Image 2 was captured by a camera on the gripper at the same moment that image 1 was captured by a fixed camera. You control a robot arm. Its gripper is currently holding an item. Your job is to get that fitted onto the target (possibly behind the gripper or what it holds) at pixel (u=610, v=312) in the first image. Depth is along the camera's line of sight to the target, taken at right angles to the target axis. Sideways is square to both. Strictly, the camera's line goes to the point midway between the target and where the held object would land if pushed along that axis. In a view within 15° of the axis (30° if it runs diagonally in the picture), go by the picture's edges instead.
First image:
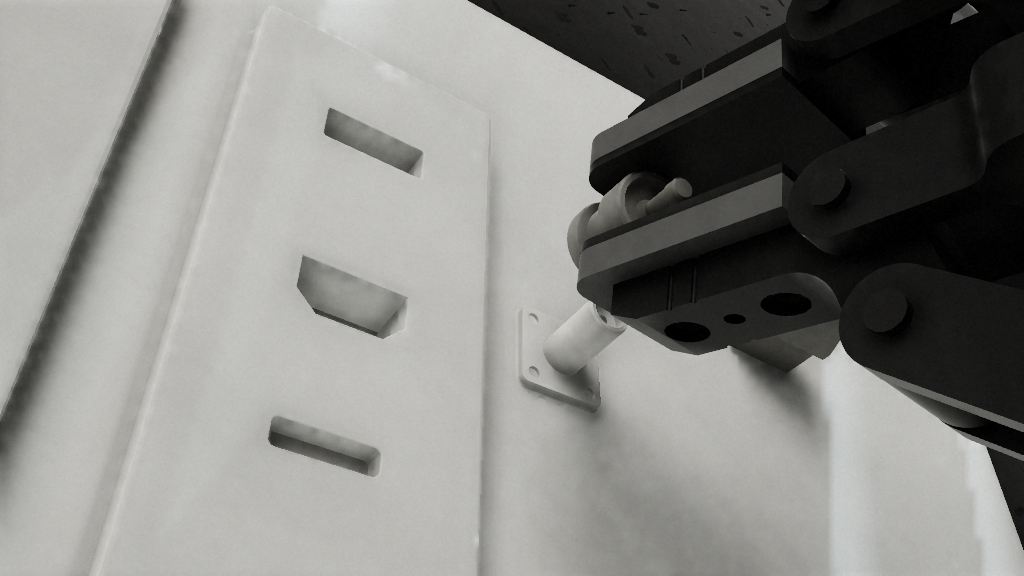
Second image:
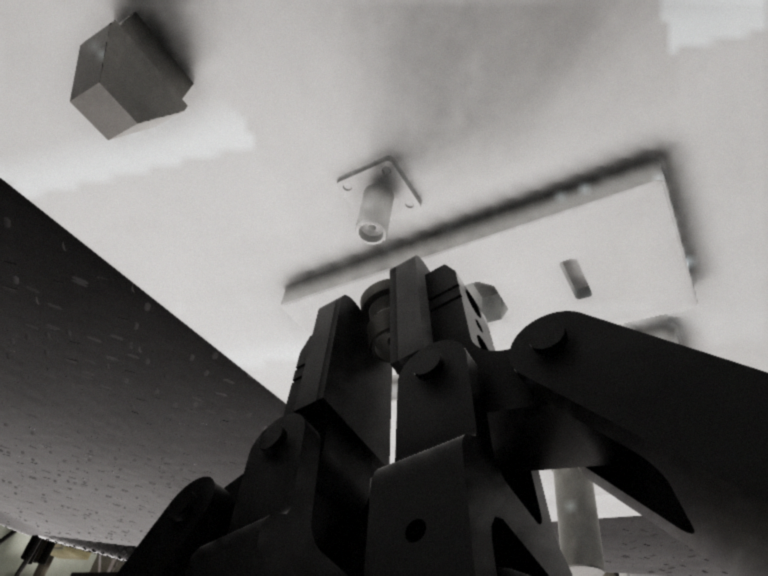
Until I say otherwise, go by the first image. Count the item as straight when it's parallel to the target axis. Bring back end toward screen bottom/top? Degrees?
Toward screen top, 4°
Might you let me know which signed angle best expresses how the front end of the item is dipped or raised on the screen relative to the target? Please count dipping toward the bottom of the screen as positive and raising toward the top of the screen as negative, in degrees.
-4°
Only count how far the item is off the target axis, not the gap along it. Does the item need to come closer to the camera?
No.
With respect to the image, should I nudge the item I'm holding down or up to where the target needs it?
down
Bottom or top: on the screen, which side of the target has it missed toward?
top
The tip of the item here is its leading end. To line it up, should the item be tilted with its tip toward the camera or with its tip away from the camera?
Tilt it 15° with its tip toward the camera.
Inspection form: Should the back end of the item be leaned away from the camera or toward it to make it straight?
The back end should be leaned 15° away from the camera.
